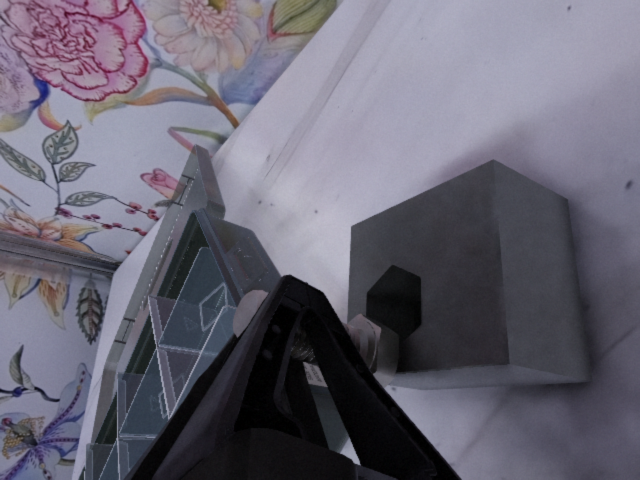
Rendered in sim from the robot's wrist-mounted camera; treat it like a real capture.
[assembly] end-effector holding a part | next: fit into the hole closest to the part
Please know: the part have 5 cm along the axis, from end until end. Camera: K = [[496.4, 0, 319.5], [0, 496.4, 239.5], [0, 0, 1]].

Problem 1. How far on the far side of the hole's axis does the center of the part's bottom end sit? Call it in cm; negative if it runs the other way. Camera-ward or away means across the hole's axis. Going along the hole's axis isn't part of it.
0.07

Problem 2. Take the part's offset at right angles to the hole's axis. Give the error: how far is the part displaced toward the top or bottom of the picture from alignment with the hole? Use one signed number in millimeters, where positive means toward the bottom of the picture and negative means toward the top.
+18.3 mm

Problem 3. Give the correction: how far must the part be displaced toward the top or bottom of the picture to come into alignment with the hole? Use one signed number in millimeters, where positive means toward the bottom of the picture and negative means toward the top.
-18.3 mm

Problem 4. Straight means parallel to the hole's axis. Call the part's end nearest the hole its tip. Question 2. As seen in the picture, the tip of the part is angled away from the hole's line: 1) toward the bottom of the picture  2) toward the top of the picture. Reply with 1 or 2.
1

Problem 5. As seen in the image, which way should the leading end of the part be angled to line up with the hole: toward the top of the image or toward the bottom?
top
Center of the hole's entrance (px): [391, 307]
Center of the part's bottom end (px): [374, 360]
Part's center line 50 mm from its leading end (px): [245, 313]
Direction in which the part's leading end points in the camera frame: [0.78, 0.38, 0.49]
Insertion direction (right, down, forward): [0.82, 0.26, 0.52]
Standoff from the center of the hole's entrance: 0.26 cm
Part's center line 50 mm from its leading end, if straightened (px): [238, 335]
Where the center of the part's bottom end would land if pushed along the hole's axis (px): [380, 361]
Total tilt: 7 degrees
